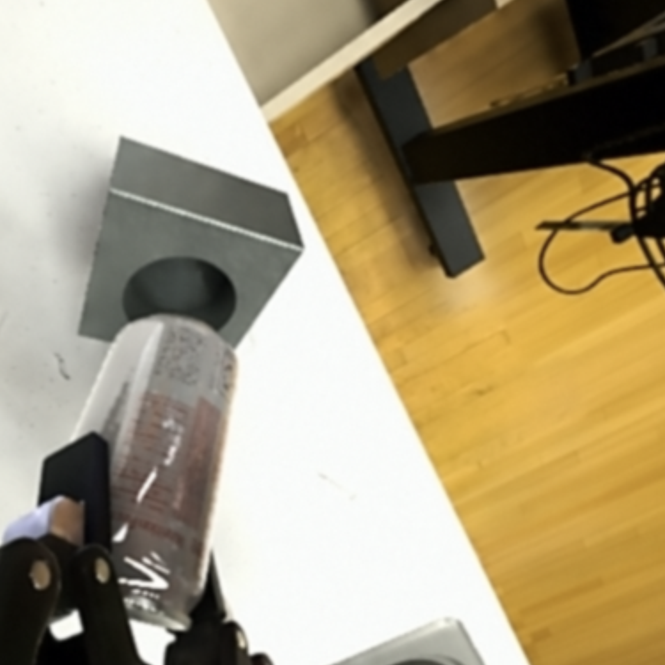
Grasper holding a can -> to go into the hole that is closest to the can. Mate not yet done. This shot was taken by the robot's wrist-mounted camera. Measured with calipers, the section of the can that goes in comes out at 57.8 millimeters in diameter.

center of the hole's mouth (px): [179, 304]
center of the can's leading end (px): [179, 350]
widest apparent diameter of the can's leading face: 105 px
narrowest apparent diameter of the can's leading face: 66 px
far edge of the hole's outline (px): [179, 343]
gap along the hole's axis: 35.7 mm
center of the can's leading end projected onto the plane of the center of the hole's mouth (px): [179, 297]
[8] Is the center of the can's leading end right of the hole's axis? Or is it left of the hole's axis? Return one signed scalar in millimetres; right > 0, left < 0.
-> 0.2
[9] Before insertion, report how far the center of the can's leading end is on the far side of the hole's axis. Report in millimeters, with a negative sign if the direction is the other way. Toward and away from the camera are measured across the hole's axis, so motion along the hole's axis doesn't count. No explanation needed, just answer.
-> -4.6
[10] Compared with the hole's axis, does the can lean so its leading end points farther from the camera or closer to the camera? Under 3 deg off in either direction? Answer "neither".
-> neither
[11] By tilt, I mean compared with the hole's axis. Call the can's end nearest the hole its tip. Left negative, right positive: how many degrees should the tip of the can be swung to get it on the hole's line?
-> -13°
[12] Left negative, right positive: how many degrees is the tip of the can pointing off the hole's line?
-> 13°
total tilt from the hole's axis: 13 deg
